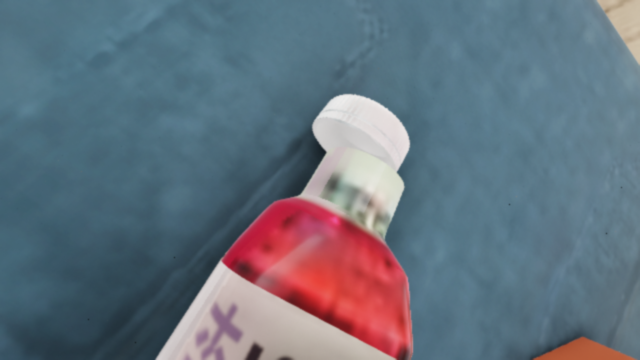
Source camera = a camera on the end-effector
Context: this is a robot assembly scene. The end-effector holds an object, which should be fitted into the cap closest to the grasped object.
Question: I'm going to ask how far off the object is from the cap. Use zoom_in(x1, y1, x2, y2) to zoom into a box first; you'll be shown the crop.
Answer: zoom_in(170, 40, 490, 360)
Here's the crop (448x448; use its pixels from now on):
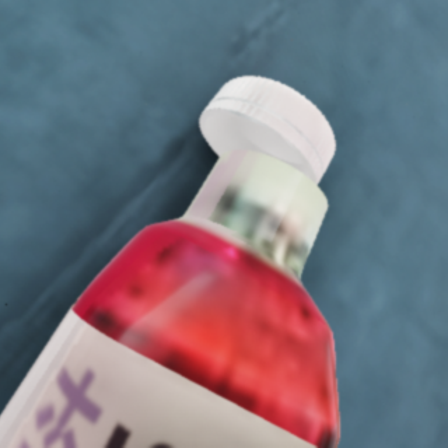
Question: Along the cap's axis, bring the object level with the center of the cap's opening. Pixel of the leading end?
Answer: (280, 170)
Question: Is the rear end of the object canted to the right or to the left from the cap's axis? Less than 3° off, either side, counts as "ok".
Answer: right
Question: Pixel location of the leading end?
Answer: (270, 185)
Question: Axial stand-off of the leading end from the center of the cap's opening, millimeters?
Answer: 5.4 mm
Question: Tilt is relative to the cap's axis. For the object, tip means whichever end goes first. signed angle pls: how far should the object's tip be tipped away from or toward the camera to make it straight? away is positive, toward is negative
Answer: -2°
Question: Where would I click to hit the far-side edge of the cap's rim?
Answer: (245, 173)
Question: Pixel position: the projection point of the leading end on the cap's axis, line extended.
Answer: (244, 169)
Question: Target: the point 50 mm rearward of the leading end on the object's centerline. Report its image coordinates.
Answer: (183, 355)
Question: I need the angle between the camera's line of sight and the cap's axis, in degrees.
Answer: 67°
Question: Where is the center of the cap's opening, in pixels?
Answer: (254, 155)
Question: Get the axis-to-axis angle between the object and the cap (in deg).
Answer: 6°
